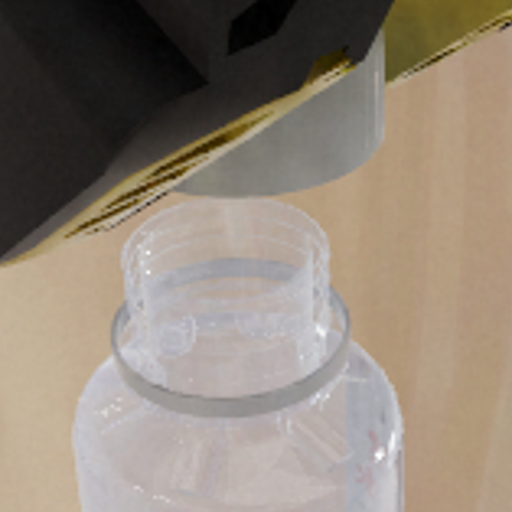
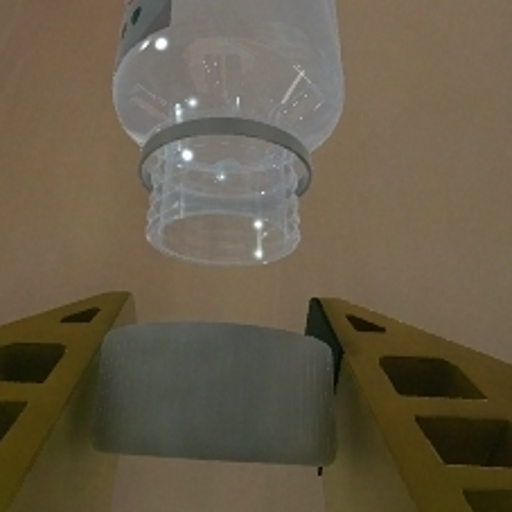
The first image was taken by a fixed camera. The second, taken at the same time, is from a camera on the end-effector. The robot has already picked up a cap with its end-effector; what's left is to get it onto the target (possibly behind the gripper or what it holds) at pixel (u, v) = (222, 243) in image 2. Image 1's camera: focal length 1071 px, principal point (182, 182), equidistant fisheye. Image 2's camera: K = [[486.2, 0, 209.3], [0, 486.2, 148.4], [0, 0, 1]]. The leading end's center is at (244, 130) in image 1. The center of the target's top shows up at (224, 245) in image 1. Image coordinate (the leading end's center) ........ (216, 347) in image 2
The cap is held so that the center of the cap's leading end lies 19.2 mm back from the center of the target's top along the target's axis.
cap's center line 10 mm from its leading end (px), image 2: (213, 421)
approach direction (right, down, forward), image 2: [0.04, -0.85, 0.53]
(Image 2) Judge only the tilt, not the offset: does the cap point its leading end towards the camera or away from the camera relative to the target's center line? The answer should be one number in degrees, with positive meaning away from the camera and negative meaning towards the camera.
0
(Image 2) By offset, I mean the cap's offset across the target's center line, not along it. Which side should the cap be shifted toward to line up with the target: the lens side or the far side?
the far side
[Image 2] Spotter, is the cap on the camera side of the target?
Yes
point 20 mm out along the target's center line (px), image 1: (215, 112)
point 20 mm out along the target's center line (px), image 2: (218, 359)
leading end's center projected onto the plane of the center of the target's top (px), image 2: (220, 231)
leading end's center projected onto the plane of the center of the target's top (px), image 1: (252, 259)
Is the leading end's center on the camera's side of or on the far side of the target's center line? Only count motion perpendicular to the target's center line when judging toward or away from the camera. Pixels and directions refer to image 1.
camera's side
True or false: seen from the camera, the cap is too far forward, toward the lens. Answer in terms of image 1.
True
